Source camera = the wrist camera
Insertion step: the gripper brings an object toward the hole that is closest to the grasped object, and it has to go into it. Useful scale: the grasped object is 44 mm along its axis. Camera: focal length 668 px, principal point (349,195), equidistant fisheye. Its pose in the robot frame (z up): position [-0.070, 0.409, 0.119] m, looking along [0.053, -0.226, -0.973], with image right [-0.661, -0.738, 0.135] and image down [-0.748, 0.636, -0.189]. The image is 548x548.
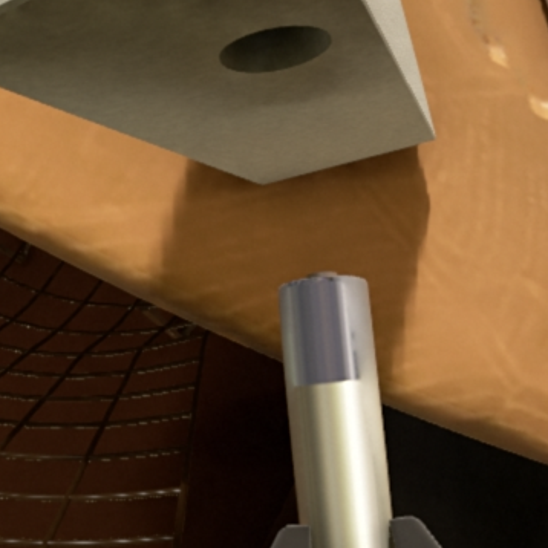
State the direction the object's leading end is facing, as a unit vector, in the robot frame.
[0.79, -0.60, -0.12]
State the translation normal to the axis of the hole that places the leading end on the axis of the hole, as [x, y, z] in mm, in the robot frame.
[0.0, 0.0, 0.4]
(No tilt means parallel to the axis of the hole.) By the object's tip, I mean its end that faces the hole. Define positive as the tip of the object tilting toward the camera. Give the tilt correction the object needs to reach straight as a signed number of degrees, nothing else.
8
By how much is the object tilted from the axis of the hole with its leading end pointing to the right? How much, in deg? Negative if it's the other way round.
7
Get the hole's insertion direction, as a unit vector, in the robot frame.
[0.87, -0.49, 0.00]
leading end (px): (321,274)
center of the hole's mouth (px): (275,50)
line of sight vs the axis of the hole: 67°
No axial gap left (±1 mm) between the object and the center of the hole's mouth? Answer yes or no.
no
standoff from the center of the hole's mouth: 28.1 mm
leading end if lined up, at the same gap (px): (321,274)
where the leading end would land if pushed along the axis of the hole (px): (276,51)
